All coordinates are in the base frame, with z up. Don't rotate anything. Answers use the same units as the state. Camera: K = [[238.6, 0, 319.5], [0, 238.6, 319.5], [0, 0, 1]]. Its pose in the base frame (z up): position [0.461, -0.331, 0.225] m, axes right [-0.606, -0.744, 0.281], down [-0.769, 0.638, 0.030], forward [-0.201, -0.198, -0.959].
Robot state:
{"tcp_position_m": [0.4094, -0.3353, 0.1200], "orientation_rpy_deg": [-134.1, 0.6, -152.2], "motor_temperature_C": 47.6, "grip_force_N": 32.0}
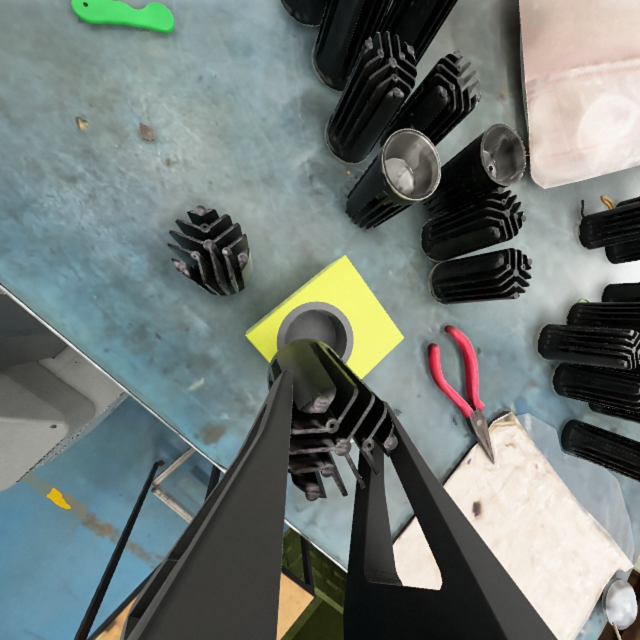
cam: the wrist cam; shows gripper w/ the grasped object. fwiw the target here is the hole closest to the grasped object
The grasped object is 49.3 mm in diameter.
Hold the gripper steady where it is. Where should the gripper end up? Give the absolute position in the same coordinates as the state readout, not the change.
[0.4094, -0.3353, 0.1200]

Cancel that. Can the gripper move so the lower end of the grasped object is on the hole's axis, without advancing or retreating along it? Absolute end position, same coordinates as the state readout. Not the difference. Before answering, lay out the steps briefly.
Now at [0.4094, -0.3353, 0.1200]
Move by [0.0048, -0.0238, 0.0000]
x: 0.4094 + 0.0048 = 0.4142
y: -0.3353 - 0.0238 = -0.3591
z: 0.1200 + 0.0000 = 0.1200
So: [0.4142, -0.3591, 0.1200]
